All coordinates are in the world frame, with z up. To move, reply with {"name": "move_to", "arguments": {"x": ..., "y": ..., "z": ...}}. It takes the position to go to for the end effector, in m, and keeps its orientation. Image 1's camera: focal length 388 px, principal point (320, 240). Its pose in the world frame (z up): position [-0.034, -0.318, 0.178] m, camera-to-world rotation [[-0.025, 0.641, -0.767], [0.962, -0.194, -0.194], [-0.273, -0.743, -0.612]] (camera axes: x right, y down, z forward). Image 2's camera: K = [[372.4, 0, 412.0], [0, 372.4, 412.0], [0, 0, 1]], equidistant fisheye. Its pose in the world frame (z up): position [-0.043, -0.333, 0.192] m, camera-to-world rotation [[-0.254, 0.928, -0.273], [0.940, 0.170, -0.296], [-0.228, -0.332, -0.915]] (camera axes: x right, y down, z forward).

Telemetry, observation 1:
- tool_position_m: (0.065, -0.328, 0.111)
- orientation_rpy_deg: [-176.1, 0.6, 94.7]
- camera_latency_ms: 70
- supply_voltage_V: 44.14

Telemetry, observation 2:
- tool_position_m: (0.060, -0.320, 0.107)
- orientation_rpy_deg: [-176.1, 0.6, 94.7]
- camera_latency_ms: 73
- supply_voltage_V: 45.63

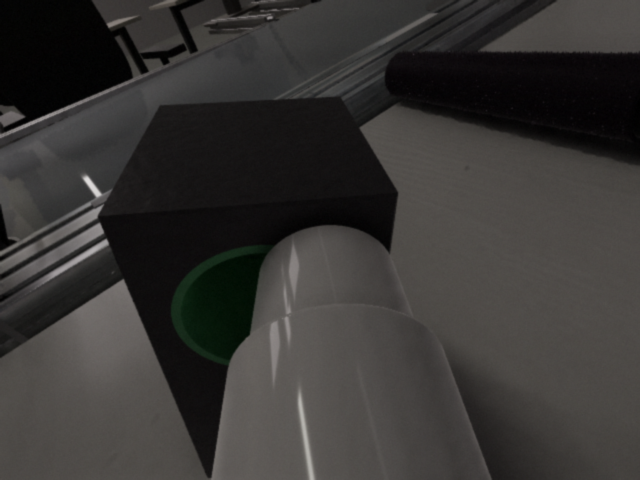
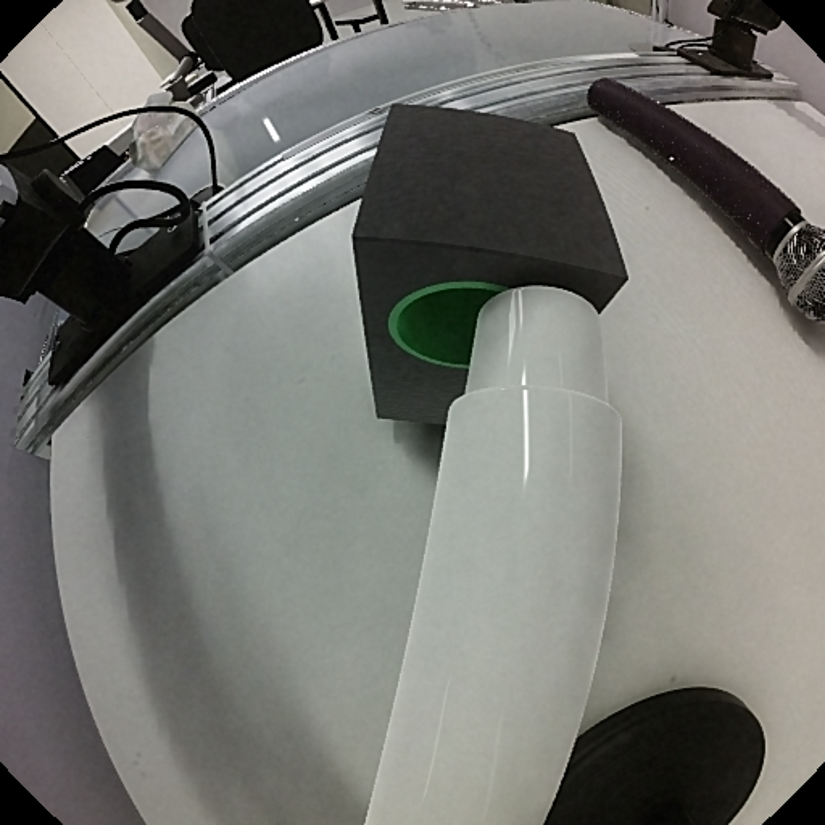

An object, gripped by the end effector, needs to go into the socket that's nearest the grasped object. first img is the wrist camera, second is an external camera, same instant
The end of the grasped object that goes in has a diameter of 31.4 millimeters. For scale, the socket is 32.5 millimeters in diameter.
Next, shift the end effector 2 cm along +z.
{"name": "move_to", "arguments": {"x": 0.060, "y": -0.320, "z": 0.127}}
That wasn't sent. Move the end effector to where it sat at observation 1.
{"name": "move_to", "arguments": {"x": 0.065, "y": -0.328, "z": 0.111}}
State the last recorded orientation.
[-176.1, 0.6, 94.7]
